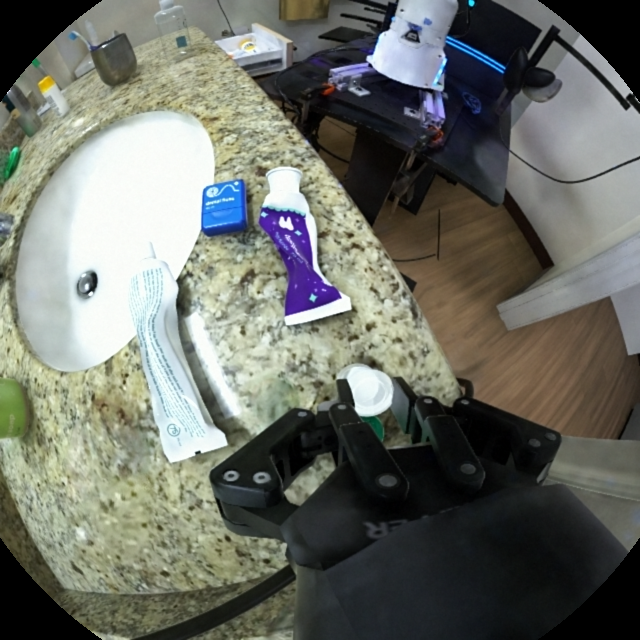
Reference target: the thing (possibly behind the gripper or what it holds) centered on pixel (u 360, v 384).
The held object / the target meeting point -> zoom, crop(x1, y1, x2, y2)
crop(300, 350, 400, 450)
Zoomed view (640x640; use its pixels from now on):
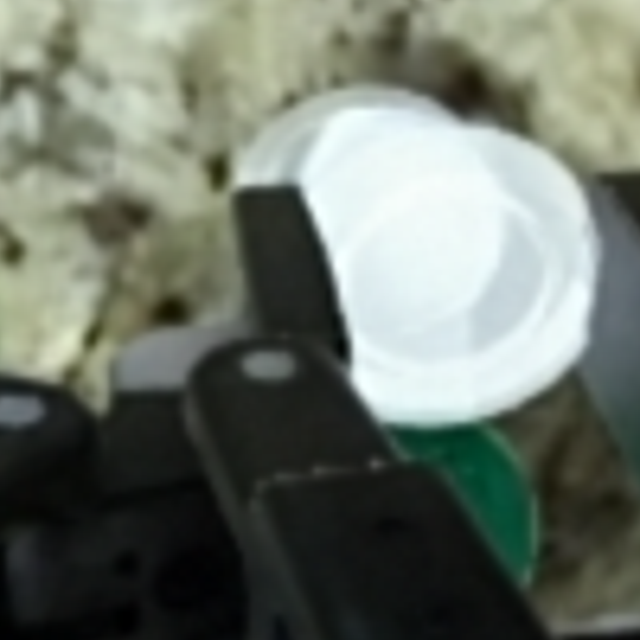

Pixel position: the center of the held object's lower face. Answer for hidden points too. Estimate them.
(438, 261)

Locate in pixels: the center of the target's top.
(384, 223)

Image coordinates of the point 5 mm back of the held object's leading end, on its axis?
(445, 290)

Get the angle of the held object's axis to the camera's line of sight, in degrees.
37°

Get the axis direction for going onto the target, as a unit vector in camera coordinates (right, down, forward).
[-0.08, 0.23, 0.97]

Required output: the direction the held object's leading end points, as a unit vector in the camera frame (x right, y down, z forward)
[0.00, -0.35, 0.94]

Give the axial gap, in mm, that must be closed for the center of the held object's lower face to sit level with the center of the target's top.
Can't tell exactly from nearly end-on: about 12 to 32 mm. A look from the side would settle it.

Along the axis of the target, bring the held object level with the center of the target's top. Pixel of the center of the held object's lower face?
(399, 256)

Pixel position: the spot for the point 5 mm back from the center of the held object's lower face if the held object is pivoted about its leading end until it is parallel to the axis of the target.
(451, 262)

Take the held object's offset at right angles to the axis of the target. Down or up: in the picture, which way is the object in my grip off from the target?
down

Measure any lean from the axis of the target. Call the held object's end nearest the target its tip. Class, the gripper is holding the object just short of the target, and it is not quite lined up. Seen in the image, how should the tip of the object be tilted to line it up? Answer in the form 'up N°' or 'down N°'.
down 34°

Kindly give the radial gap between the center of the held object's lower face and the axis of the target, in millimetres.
4.1 mm
